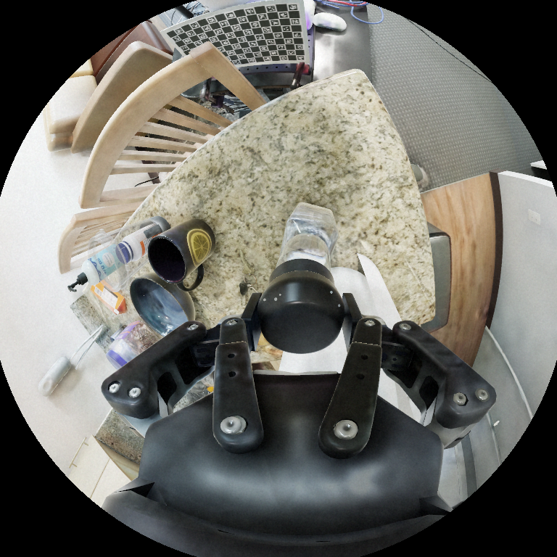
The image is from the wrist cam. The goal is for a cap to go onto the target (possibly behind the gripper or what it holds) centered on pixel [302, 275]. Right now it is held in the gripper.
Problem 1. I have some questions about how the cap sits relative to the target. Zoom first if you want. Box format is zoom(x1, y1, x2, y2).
zoom(240, 200, 390, 350)
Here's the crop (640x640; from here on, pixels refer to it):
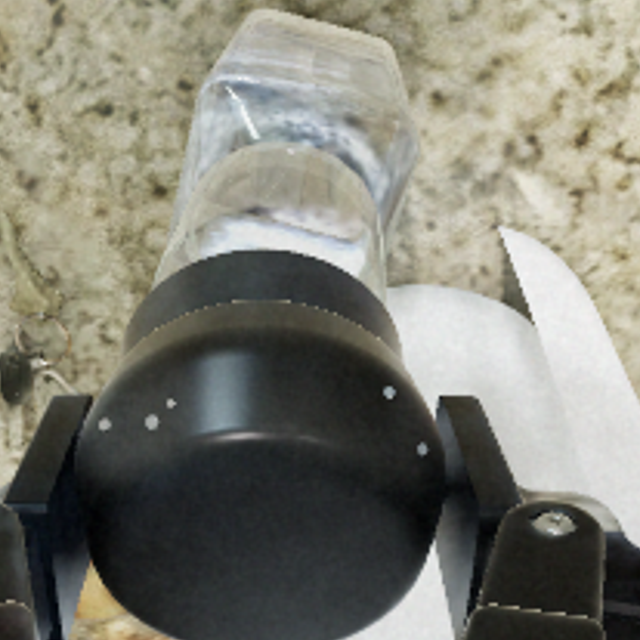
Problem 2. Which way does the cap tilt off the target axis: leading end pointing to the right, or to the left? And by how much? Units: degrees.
5.9° left
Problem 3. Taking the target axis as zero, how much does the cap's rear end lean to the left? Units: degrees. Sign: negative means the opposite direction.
-5.9
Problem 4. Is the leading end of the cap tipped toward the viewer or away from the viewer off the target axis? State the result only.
toward
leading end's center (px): (261, 373)
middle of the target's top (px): (266, 322)
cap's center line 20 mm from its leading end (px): (260, 453)
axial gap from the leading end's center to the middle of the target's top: 16.4 mm
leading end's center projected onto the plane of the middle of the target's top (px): (270, 325)
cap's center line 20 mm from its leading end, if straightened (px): (247, 446)
